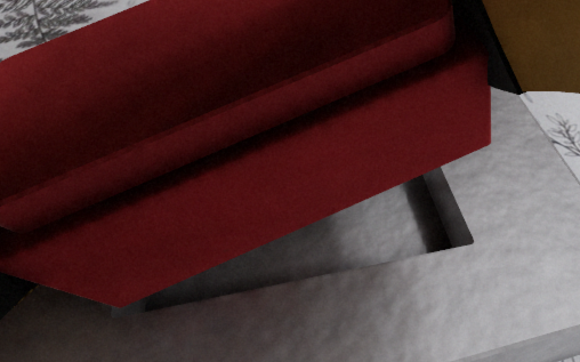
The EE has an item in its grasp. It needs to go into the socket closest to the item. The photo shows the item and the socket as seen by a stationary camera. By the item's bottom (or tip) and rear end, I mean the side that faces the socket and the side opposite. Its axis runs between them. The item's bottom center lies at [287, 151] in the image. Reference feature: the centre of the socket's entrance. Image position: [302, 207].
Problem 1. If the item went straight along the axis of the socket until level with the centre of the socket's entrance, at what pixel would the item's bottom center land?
[297, 207]

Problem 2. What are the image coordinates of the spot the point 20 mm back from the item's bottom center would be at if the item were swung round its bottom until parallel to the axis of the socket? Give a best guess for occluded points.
[268, 47]

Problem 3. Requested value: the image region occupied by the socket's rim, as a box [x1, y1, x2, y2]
[110, 135, 475, 319]

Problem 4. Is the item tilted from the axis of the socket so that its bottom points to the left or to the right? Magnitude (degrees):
right, 18.3°

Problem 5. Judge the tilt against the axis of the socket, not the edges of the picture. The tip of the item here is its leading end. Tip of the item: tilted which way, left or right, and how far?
18.3° to the right

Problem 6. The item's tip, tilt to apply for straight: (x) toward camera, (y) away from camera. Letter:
x

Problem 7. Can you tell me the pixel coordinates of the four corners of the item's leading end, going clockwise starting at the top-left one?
[113, 158], [418, 28], [493, 143], [117, 310]

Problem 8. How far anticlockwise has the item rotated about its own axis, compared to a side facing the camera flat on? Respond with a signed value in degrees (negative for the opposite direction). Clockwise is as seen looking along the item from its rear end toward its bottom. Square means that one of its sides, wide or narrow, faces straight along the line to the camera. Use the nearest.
-15.2

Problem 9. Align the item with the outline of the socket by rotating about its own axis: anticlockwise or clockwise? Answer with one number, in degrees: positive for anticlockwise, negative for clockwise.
-5.0

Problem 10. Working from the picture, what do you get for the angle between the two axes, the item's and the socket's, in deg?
19.2°
